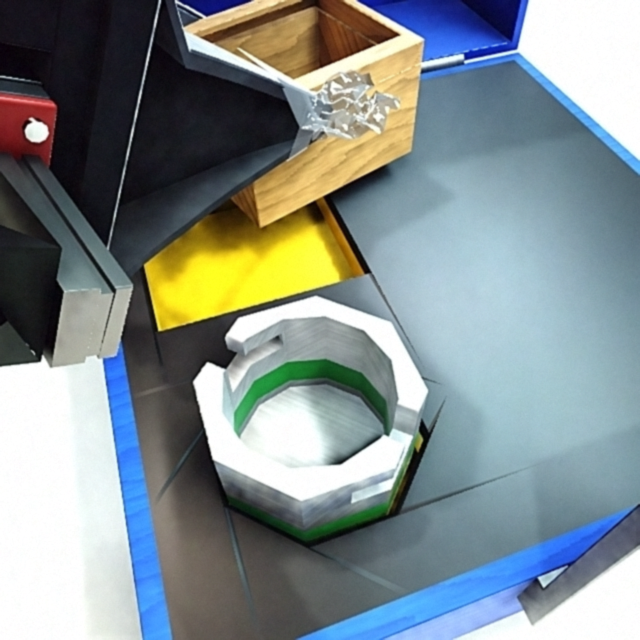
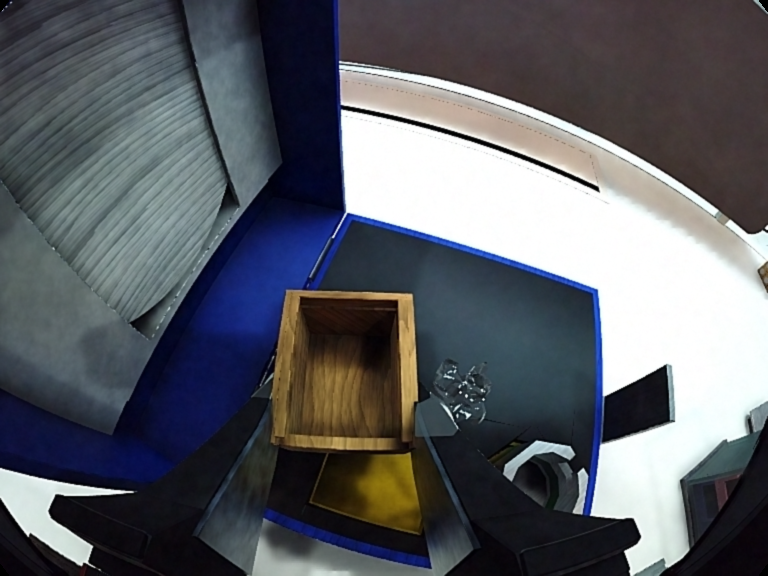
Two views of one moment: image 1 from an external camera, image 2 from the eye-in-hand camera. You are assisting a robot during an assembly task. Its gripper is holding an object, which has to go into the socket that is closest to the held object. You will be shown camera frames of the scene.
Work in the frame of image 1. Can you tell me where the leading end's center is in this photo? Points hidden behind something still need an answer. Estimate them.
[293, 149]
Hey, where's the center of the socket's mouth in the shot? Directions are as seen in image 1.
[241, 237]
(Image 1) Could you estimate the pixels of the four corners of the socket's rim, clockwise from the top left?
[126, 206], [310, 163], [370, 272], [154, 332]
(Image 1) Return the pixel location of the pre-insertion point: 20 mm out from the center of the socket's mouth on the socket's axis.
[232, 180]
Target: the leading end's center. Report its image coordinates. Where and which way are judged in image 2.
[348, 389]
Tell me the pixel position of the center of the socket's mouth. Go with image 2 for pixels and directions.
[384, 460]
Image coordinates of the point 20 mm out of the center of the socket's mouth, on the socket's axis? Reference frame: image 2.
[389, 458]
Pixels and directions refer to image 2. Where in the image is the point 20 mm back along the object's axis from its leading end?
[346, 376]
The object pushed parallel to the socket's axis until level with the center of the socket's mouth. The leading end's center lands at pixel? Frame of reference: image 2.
[348, 393]
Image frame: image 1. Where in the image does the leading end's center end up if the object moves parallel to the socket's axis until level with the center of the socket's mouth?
[295, 169]
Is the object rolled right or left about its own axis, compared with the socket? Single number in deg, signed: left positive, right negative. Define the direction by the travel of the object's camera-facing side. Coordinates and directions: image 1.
-17
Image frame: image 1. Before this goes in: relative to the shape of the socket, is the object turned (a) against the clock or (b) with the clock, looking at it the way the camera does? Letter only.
a
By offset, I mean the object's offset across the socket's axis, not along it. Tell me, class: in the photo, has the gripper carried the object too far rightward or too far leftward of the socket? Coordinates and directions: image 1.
It has carried it too far rightward.
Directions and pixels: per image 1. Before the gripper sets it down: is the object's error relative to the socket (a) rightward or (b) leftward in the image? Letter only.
a
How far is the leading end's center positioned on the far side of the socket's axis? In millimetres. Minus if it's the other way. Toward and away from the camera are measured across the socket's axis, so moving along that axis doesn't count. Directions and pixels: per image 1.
+27.9
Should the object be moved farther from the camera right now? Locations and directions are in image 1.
No
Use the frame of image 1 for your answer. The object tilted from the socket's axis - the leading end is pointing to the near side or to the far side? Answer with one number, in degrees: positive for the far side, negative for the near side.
0
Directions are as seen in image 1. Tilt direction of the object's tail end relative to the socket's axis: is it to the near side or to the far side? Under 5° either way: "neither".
neither
